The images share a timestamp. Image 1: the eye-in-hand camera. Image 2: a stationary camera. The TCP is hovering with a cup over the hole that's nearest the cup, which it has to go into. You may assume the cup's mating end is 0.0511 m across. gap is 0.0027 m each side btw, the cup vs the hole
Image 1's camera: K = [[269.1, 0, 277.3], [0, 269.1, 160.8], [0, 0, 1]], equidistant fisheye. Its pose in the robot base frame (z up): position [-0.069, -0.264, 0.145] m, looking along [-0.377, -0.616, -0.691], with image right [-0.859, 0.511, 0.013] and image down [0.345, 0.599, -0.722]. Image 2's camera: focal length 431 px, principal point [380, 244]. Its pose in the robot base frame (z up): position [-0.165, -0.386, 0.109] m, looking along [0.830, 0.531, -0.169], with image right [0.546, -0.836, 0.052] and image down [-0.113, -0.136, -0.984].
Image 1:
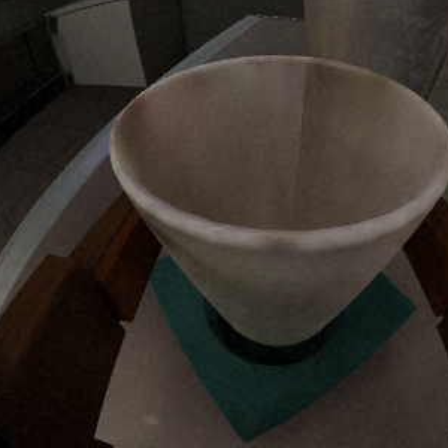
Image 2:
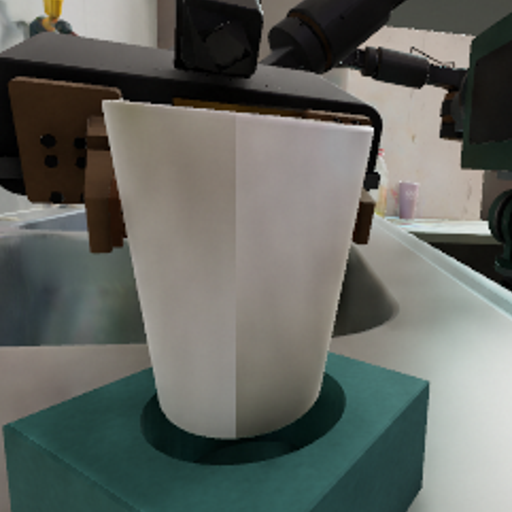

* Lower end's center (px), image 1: [278, 291]
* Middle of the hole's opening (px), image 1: [273, 295]
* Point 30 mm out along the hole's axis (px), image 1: [274, 265]
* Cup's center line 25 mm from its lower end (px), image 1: [279, 257]
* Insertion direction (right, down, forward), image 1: [-0.01, 0.72, 0.69]
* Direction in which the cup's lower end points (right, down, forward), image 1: [-0.01, 0.79, 0.61]
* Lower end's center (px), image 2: [244, 386]
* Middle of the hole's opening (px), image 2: [249, 400]
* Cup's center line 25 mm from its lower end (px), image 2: [245, 307]
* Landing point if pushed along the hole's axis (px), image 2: [244, 401]
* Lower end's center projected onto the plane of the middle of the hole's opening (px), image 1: [277, 295]
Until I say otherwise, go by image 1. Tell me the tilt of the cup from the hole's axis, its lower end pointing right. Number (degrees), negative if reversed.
0.2
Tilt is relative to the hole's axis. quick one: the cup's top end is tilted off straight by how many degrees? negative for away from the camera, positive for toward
-6.2°
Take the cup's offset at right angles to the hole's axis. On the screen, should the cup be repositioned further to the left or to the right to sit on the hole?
It should be repositioned further to the left.
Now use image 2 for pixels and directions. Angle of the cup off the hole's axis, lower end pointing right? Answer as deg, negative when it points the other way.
-1.0
